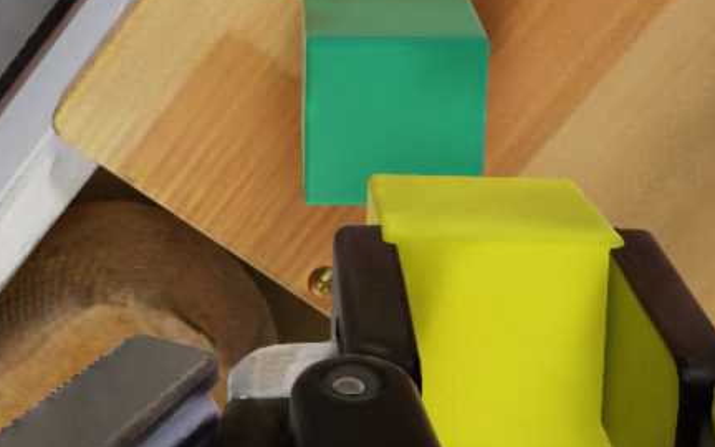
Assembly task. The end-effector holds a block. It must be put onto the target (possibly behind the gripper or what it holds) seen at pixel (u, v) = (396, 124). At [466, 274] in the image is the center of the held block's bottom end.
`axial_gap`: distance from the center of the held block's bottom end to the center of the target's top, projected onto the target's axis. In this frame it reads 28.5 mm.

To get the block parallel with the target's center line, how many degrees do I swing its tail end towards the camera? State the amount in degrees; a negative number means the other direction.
-10
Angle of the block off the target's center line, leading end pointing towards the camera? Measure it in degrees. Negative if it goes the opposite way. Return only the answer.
-10
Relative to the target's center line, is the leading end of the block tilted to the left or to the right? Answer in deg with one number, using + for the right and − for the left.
-2
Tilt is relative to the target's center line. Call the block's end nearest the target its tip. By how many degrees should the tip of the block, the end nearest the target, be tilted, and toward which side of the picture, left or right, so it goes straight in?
2° to the right
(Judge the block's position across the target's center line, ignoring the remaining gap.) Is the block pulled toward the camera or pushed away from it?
pushed
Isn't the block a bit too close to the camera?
No
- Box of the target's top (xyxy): [305, 39, 490, 206]
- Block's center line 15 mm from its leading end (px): [482, 311]
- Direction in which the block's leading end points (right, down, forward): [-0.02, -0.12, 0.99]
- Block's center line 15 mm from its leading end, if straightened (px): [481, 330]
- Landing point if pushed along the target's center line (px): [442, 189]
